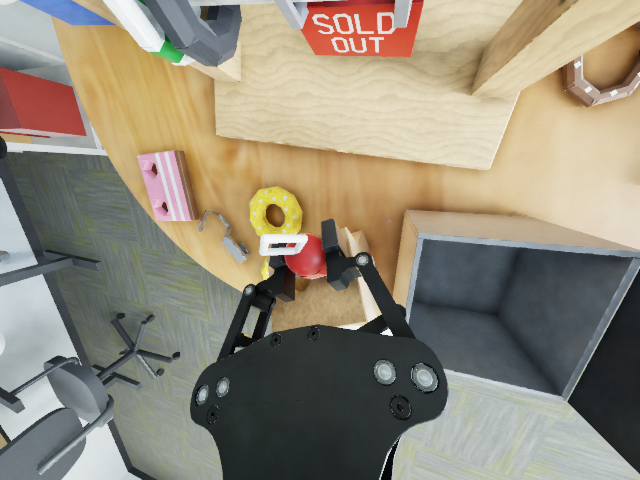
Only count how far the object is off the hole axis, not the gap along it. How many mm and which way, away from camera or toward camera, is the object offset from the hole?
12 mm toward the camera.
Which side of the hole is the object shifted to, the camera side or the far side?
The camera side, 12 mm.
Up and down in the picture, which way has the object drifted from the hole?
Up
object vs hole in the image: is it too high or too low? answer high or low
high
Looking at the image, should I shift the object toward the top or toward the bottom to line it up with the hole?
Shift it toward the bottom of the image.
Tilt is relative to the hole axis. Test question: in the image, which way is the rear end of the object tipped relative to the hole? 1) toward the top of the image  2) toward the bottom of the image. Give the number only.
2
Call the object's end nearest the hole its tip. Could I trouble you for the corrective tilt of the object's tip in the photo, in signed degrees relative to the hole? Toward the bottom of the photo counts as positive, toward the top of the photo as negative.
+4°
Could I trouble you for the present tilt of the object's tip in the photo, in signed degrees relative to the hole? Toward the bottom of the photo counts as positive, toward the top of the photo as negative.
-4°
